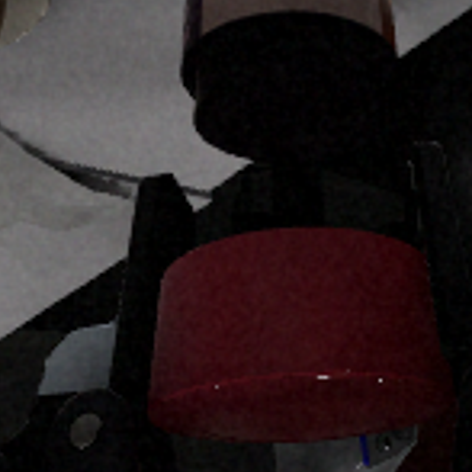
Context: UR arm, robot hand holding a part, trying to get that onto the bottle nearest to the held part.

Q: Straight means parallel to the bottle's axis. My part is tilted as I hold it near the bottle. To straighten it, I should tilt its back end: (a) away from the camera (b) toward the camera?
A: a
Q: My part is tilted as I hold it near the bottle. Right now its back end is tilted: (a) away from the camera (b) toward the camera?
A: b
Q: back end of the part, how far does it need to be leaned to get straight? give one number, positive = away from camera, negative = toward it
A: +5°
